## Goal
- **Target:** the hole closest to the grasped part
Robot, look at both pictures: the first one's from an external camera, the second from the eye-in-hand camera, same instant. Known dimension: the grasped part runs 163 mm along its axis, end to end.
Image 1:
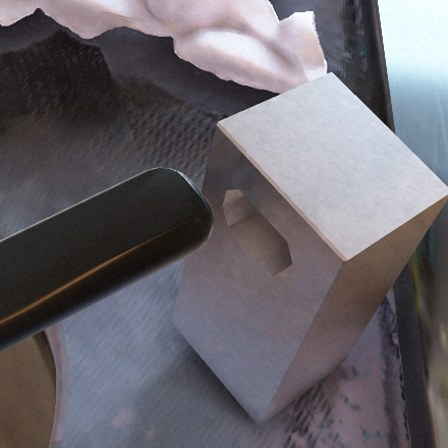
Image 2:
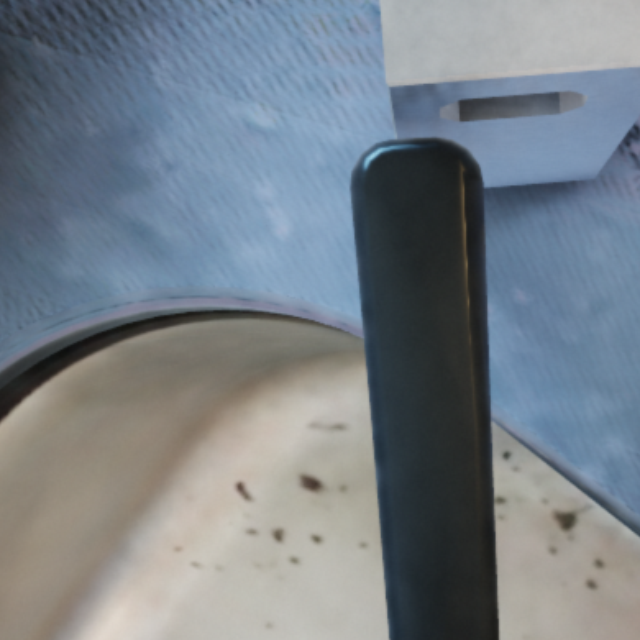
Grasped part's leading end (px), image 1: (197, 196)
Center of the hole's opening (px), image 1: (256, 233)
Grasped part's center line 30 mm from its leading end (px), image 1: (51, 268)
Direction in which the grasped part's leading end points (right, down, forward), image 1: [0.68, -0.44, 0.59]
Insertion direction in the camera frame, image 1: [0.66, -0.44, 0.61]
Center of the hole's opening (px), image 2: (513, 107)
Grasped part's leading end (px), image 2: (412, 141)
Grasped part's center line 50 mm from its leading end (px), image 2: (434, 512)
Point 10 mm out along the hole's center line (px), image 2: (518, 182)
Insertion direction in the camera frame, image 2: [-0.08, -1.00, -0.03]
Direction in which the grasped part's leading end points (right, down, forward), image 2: [-0.06, -1.00, -0.05]
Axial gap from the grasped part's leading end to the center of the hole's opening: 3.0 mm
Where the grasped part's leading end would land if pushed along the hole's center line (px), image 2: (411, 118)
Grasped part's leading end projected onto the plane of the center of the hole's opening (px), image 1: (210, 190)
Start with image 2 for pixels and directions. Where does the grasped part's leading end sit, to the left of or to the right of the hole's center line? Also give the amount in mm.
Left, 13.6 mm
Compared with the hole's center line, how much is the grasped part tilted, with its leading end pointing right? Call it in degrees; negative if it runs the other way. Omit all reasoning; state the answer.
+1
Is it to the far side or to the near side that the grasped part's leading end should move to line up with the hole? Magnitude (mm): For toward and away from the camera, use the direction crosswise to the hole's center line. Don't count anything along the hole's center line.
Near side, 1.3 mm
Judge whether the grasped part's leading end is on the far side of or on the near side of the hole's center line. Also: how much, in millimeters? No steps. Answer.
Far side, 1.3 mm
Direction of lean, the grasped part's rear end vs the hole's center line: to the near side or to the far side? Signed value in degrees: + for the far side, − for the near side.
+1
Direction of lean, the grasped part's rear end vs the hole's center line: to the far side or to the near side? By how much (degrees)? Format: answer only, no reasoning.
Far side, 1°
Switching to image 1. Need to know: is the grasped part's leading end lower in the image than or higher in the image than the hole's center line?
Higher
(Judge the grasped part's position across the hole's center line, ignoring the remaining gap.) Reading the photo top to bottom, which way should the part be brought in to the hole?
Toward the bottom
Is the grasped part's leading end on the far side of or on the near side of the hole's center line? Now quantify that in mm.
Far side, 7.5 mm
